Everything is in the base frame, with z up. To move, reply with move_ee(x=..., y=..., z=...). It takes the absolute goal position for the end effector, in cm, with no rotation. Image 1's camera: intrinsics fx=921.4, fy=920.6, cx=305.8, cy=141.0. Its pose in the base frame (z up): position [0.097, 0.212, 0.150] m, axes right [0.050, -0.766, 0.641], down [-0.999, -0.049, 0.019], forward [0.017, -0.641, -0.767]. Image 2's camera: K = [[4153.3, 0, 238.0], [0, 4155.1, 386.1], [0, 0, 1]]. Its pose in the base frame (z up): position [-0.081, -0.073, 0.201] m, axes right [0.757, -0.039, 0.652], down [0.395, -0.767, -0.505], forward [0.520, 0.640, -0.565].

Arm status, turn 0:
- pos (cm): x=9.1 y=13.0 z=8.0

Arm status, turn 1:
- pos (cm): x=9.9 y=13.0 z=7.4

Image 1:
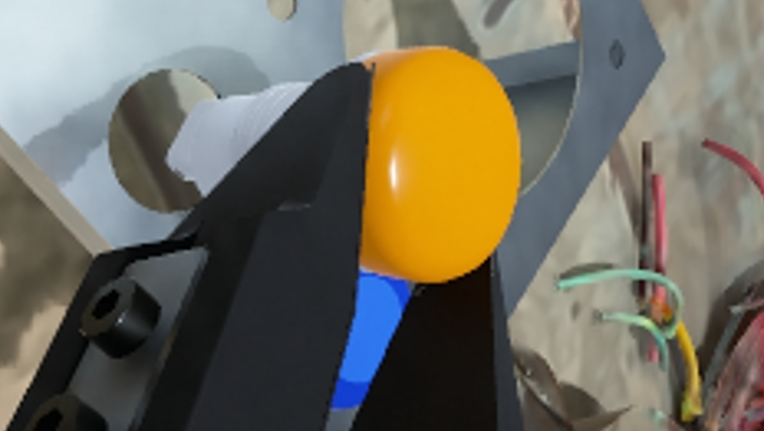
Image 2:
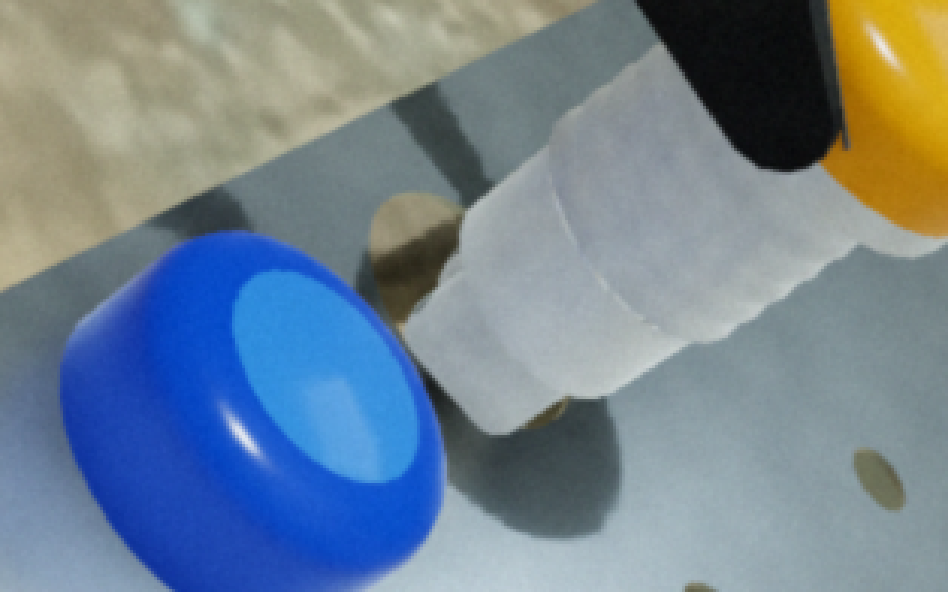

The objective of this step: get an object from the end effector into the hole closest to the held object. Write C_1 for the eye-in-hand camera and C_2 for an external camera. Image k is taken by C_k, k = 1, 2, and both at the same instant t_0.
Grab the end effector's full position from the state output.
x=9.9 y=13.0 z=7.4
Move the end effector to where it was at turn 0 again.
move_ee(x=9.1, y=13.0, z=8.0)
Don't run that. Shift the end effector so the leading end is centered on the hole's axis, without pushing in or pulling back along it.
move_ee(x=10.1, y=13.6, z=7.4)
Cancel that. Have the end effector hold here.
move_ee(x=9.9, y=13.0, z=7.4)
